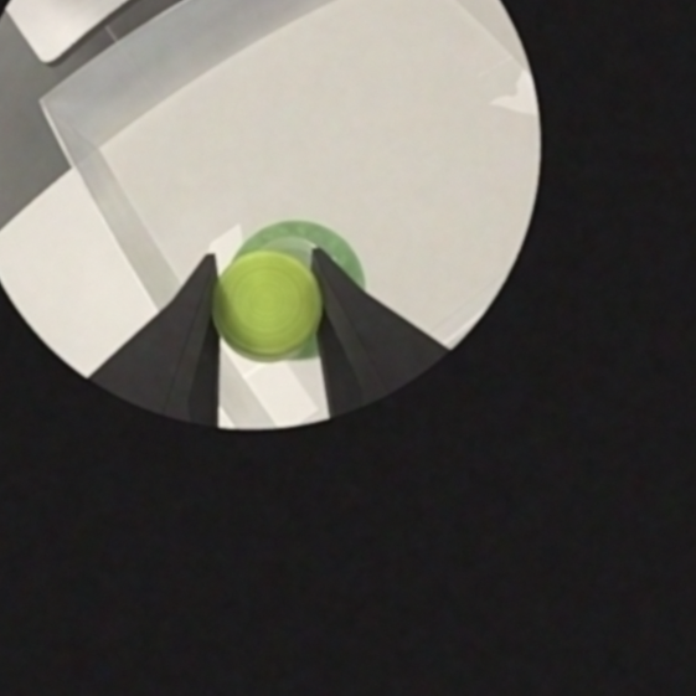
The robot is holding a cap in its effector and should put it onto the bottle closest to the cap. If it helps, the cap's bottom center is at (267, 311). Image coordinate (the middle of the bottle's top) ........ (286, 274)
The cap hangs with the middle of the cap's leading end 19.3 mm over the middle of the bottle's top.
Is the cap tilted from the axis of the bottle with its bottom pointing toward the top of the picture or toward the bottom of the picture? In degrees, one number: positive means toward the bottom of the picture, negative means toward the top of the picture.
+10
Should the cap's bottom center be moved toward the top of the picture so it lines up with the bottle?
Yes
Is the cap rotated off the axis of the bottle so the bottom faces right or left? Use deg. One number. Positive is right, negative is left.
-6
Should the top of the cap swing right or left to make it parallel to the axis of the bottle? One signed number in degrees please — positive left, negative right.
+6
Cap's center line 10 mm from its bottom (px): (266, 302)
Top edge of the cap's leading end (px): (267, 261)
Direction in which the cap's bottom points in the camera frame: [-0.04, 0.29, 0.96]
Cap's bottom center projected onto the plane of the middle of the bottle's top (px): (274, 314)
